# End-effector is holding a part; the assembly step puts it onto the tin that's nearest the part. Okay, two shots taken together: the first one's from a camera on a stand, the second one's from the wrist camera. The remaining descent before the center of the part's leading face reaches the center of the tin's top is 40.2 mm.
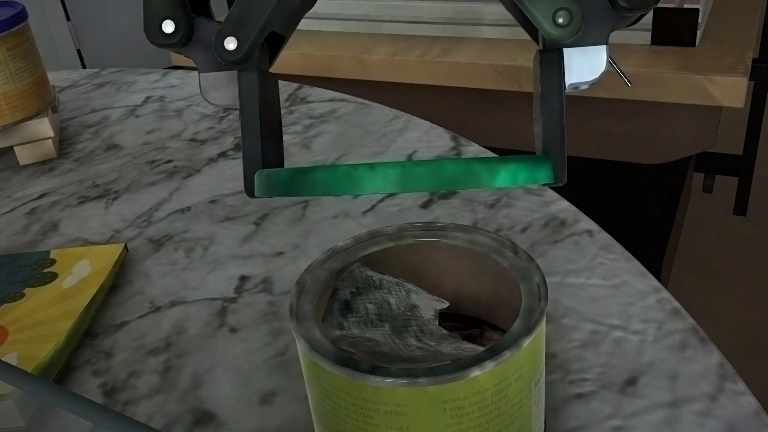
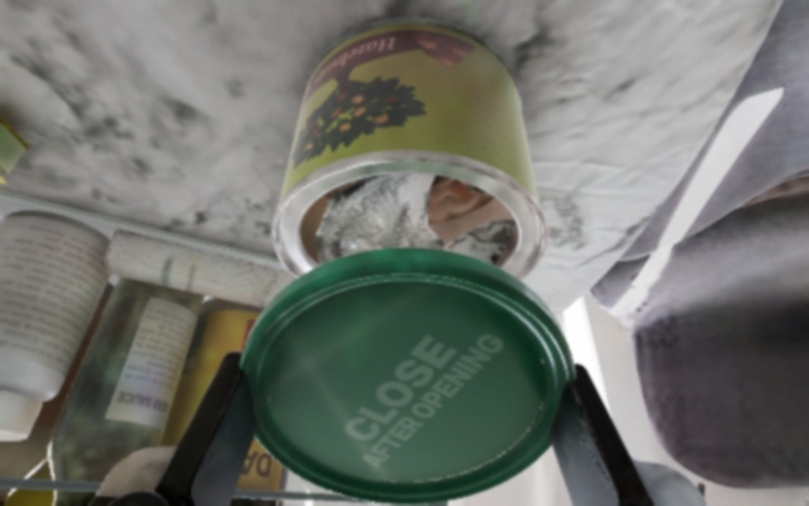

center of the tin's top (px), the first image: [416, 288]
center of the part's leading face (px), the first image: [404, 188]
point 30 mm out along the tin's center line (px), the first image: [408, 210]
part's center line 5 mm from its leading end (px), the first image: [403, 171]
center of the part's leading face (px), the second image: [406, 387]
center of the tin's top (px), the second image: [408, 255]
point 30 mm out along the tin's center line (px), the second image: [407, 346]
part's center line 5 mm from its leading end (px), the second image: [406, 402]
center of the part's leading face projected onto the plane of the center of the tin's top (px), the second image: [408, 262]
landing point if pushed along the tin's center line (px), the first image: [415, 296]

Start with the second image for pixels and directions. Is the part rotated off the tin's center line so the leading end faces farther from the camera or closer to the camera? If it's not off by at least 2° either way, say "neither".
farther

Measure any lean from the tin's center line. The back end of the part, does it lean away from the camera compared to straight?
No

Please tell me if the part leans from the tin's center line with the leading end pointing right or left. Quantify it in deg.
1° left

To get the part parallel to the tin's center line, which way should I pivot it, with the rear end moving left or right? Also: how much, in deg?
1° left

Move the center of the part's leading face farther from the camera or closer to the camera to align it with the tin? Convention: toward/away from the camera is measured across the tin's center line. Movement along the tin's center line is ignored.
closer
